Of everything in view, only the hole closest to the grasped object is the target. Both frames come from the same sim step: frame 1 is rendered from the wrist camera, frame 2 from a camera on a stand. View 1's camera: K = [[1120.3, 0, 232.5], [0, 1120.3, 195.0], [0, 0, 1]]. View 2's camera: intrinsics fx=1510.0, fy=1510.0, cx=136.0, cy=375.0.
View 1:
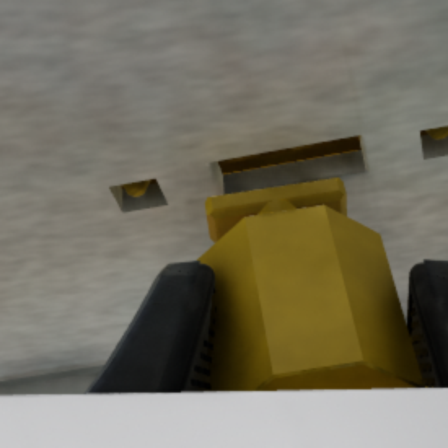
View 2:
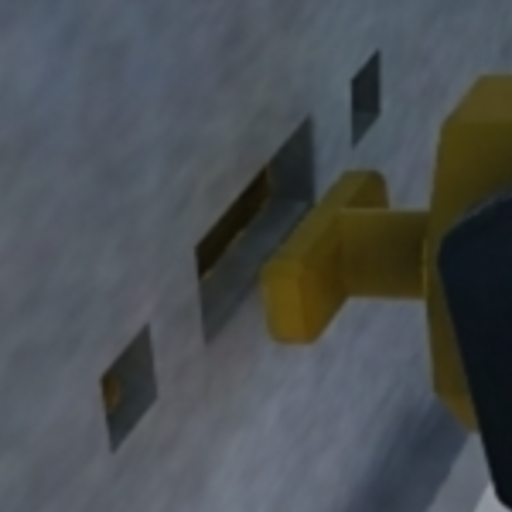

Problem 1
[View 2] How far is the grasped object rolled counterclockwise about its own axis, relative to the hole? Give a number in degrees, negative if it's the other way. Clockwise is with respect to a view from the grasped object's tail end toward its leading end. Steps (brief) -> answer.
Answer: Across its leading end, its midline runs from (298, 212) to (308, 292)
Matched to the hole, that would run from (296, 215) to (310, 289)
So it's rolled about 8° clockwise
Answer: -8

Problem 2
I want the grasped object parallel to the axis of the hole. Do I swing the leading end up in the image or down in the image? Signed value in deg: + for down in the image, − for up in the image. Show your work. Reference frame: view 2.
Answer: Leading end at (303, 252)
10 mm back along its center line: (425, 255)
If it were straight, that would be at (422, 276)
The difference has a component of 21.7 px up in the image
At about 13.02 px/mm, that's 21.7 / 13.02 = 1.7 mm
Its tail end leans asin(1.7 / 10) = 10° that way, so its leading end points down in the image
Answer: -10

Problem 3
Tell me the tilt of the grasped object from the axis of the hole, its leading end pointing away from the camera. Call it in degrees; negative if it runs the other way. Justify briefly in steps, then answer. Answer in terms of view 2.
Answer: If it were straight, the grasped object would be seen about 70° from end-on
It's seen about 69° from end-on
Its tail end leans 70 - 69 = 1° toward the camera, so its leading end points away from the camera
Answer: 1

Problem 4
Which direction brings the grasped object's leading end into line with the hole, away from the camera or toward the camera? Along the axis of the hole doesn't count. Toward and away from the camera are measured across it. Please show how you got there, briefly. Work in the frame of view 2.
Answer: View 2: leading end at (303, 252), hole at (262, 225)
View 1: leading end at (274, 199), hole at (289, 169)
Let g be the gap along the axis, d the offset away from view 2's camera, and s the offset downward in view 2
s ≈ 1.5 mm
In view 2 it looks 3.7 mm out along the axis: 0.93 g + 0.38 d = 3.7
In view 1 it looks -2.8 mm across the axis (right is positive): 0.86 d - 0.5 s = -2.8
Solving: g = 5.0 mm, d = -2.4 mm
Answer: Away
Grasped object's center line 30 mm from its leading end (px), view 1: (309, 369)
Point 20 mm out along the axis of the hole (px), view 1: (303, 287)
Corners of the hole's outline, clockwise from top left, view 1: (211, 165), (358, 138), (365, 173), (224, 198)
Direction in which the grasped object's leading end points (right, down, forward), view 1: [-0.12, -0.72, 0.69]
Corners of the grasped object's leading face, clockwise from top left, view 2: (338, 165), (347, 242), (265, 348), (252, 264)
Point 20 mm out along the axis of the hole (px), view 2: (498, 272)
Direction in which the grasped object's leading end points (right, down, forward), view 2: [-0.89, -0.06, 0.45]
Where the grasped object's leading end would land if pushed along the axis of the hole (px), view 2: (247, 241)
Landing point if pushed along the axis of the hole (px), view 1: (271, 171)

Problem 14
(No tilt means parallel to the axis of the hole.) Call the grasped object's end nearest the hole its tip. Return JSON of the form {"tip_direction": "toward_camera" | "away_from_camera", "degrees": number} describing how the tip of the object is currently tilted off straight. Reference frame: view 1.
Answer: {"tip_direction": "away_from_camera", "degrees": 9}

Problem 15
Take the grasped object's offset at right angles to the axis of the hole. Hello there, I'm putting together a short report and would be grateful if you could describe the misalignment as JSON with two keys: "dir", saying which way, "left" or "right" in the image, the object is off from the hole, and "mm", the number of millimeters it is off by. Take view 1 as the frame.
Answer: {"dir": "left", "mm": 2.8}

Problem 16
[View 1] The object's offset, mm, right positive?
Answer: -2.8 mm
